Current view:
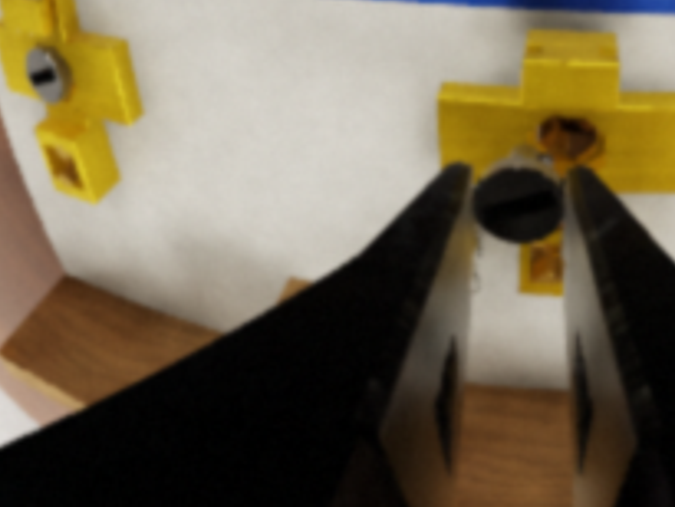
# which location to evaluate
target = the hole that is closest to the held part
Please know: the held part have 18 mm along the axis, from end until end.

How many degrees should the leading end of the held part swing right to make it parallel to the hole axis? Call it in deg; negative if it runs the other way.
1
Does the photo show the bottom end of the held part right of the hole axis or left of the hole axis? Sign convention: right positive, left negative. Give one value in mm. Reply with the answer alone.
-7.3
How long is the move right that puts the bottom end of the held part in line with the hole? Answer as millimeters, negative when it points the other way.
7.3
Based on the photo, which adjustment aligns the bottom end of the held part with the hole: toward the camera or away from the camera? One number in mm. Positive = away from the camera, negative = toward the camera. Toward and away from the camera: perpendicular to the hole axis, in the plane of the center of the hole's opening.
0.6
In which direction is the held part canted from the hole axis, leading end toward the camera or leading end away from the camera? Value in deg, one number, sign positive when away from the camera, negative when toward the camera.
9
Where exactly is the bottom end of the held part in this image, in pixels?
x=525, y=155
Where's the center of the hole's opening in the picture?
x=565, y=151
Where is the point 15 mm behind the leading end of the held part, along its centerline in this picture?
x=520, y=196
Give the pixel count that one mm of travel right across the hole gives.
5.4
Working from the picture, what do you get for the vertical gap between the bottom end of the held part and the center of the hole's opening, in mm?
3.5 mm
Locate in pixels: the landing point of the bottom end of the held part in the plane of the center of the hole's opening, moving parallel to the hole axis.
x=527, y=145
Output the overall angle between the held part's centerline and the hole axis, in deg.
9 degrees
